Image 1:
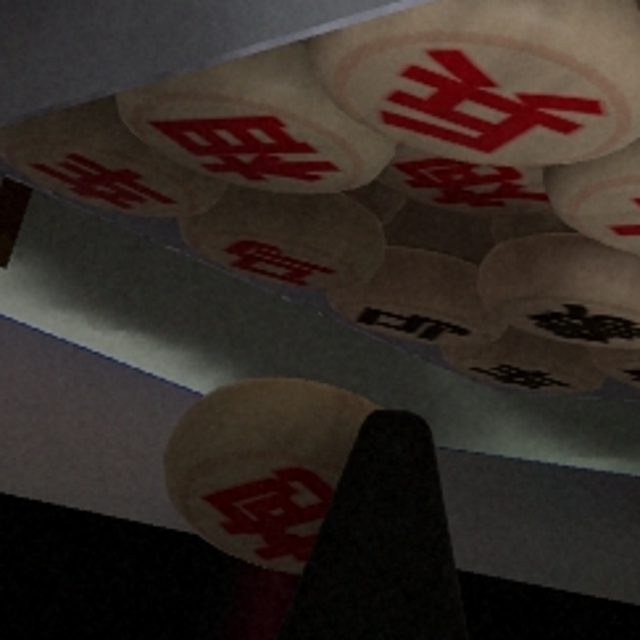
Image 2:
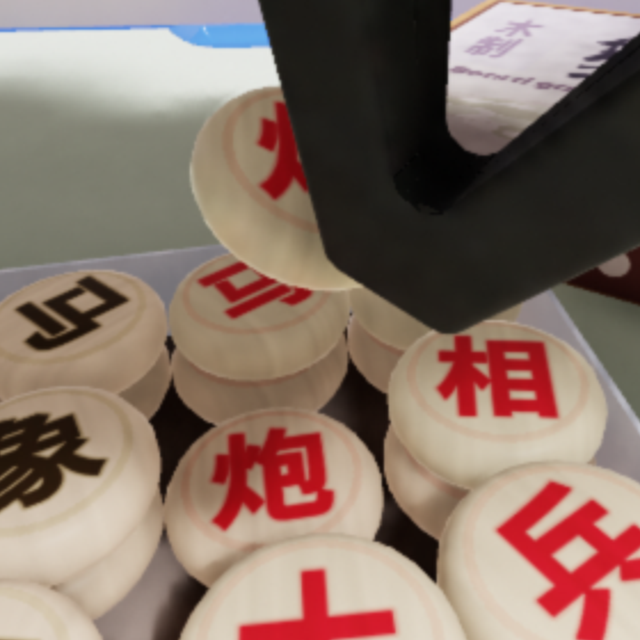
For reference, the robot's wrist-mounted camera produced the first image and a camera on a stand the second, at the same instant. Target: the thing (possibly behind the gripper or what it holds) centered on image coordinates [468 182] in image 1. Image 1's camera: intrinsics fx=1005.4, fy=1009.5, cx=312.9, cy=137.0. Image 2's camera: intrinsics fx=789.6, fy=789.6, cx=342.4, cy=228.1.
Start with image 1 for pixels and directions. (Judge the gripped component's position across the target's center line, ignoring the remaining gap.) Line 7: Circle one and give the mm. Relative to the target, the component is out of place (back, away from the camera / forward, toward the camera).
Back, away from the camera, 2 mm

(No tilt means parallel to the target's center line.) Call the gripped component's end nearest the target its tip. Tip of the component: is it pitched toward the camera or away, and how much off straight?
Away, 27°

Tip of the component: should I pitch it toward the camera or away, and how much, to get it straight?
Toward, 27°

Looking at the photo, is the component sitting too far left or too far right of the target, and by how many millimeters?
Too far left, 12 mm

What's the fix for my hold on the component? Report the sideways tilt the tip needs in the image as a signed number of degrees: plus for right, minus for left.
2°

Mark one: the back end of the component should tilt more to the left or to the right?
left

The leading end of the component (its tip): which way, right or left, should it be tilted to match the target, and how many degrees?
Right, 2°
